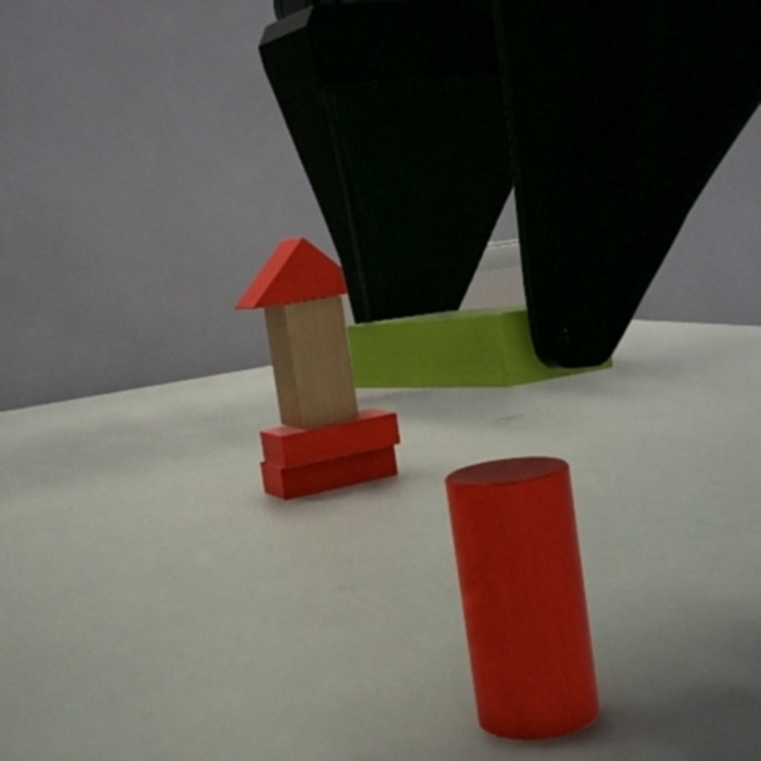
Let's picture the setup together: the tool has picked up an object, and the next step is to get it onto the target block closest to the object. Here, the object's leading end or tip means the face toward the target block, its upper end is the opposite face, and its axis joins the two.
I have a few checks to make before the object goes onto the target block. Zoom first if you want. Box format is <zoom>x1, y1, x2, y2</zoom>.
<zoom>330, 260, 680, 610</zoom>
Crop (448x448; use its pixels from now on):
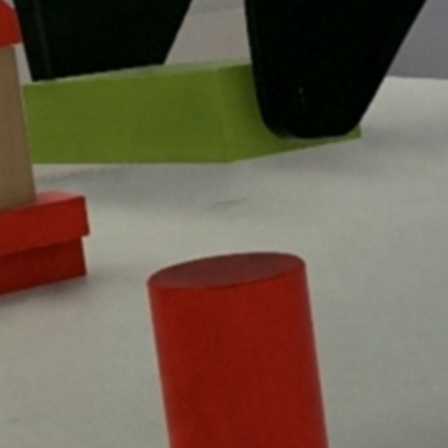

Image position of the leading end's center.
(187, 152)

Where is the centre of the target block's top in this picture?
(225, 269)

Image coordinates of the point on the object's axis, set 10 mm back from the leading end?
(179, 87)

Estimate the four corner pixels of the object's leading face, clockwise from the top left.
(30, 164), (155, 142), (362, 138), (227, 163)

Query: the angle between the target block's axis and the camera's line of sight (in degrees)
79

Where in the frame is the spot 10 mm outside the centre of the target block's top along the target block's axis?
(216, 205)

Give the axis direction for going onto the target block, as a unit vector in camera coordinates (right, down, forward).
[0.14, 0.98, 0.12]

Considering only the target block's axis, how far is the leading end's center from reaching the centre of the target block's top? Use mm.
18.5 mm

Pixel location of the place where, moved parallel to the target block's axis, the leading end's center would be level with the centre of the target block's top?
(203, 270)

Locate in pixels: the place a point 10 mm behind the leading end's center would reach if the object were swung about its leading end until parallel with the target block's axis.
(178, 87)

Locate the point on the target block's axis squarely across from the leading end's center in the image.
(209, 150)

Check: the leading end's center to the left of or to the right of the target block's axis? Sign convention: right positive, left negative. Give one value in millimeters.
-3.3

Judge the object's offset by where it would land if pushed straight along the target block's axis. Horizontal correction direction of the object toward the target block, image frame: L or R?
R

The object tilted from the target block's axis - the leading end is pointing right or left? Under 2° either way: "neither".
neither

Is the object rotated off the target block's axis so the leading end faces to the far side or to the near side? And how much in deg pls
3° to the near side

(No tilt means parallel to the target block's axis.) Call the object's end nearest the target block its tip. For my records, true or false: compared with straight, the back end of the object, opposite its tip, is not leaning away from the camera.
False

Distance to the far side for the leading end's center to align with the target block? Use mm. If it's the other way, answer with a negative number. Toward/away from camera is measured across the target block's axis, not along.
-1.3
